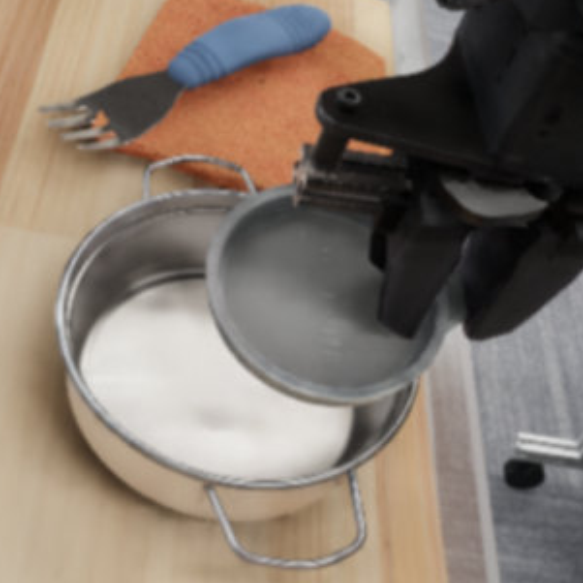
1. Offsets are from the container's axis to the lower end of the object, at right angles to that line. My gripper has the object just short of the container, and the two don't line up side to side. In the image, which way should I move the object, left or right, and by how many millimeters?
Left, 16.3 mm
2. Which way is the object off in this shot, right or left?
It's off to the right.
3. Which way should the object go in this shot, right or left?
It should go left.
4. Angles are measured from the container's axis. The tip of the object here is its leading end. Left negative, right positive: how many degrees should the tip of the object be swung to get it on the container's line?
2.8°
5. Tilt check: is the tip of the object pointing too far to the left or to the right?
left
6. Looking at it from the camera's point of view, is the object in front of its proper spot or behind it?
behind
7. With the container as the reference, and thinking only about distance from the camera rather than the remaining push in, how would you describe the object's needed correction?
Closer to the camera
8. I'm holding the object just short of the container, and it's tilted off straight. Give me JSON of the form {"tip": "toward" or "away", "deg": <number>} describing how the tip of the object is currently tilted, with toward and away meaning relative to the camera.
{"tip": "away", "deg": 7.7}
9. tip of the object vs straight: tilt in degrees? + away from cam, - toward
+7.7°
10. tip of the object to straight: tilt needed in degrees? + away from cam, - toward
-7.7°
